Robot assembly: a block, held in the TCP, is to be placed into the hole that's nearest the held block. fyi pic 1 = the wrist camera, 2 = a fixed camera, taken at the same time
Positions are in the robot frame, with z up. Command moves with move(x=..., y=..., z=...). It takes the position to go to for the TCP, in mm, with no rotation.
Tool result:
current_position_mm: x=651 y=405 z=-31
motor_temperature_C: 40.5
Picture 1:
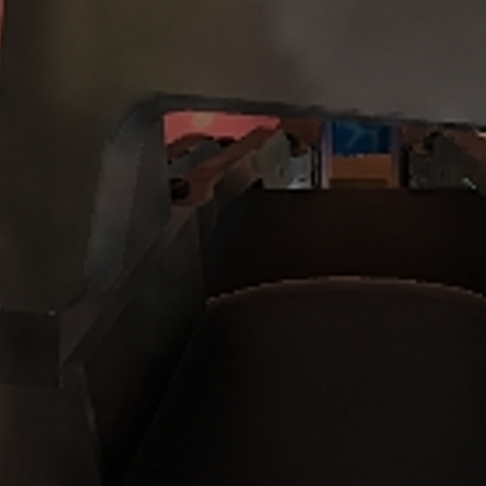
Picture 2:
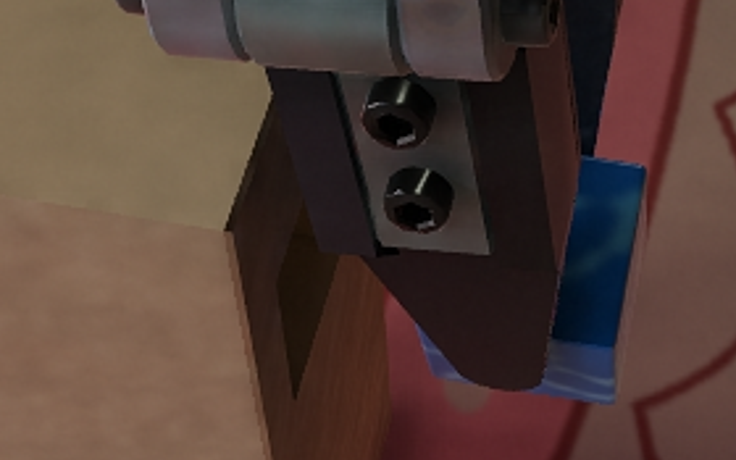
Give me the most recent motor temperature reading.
40.5 C
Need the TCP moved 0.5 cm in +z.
move(x=651, y=405, z=-26)
